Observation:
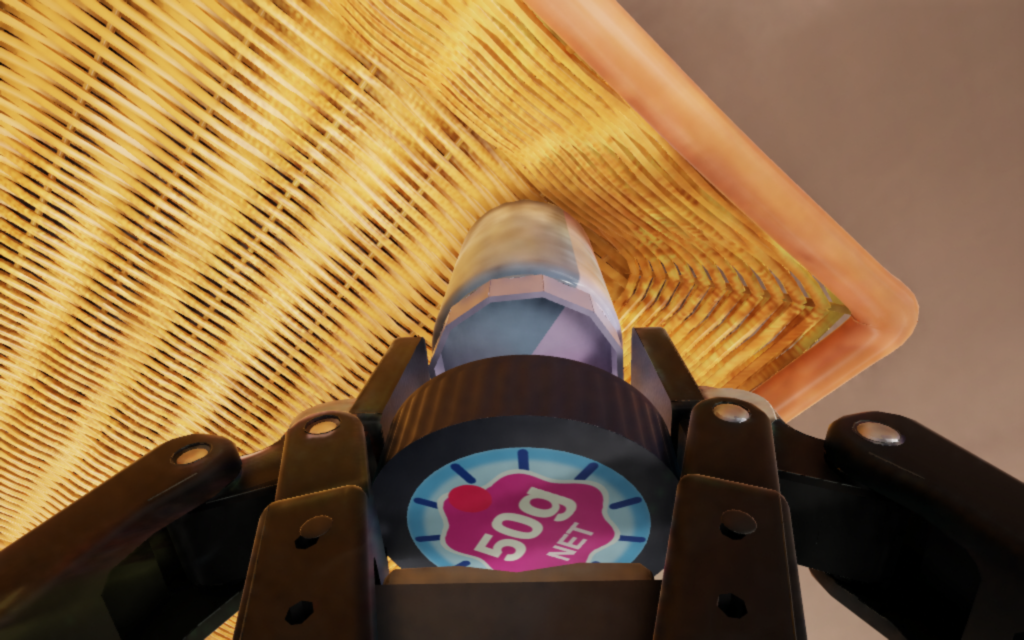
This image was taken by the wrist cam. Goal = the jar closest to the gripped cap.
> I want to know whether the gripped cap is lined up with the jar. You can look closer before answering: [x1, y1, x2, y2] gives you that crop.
[270, 170, 740, 640]
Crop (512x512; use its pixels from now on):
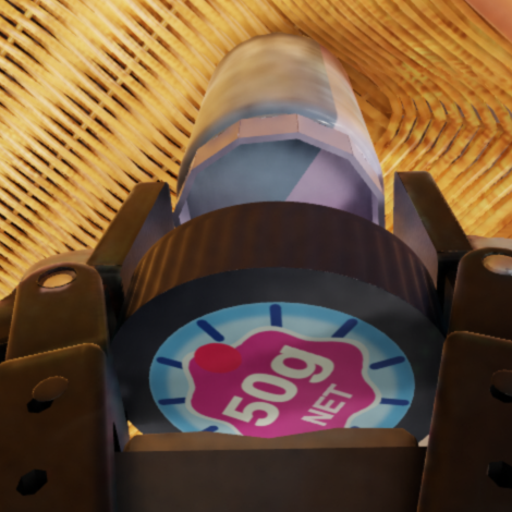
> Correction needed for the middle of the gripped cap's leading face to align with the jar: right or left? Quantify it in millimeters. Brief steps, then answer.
Leading end at (280, 319), jar at (279, 230)
Gap along the axis ≈ 26.9 mm
Pushed straight on, it lands at (280, 230)
Its miss has a component of 1.1 px right
Scale that way ≈ 4.71 px/mm
Offset = 1.1 / 4.71 = 0.2 mm
Answer: left, 0.2 mm
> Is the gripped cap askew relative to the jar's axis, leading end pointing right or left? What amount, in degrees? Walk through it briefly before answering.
Leading end at (280, 319)
10 mm back along its center line: (279, 371)
If it were straight, that would be at (280, 365)
The difference has a component of 0.8 px left
At about 6.51 px/mm, that's 0.8 / 6.51 = 0.1 mm
Its tail end leans asin(0.1 / 10) = 1° that way, so its leading end points right
Answer: right, 1°
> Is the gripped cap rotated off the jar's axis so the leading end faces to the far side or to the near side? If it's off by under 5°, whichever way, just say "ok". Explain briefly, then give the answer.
Leading end at (280, 319)
10 mm back along its center line: (279, 371)
If it were straight, that would be at (280, 365)
The difference has a component of 6.2 px to the far side
At about 4.72 px/mm, that's 6.2 / 4.72 = 1.3 mm
Its tail end leans asin(1.3 / 10) = 7° that way, so its leading end points to the near side
Answer: near side
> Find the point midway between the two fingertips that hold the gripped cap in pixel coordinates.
(287, 216)
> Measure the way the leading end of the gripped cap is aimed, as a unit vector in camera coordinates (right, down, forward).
[0.04, -0.56, 0.82]
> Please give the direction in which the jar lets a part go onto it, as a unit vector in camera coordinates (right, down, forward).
[0.03, -0.45, 0.89]
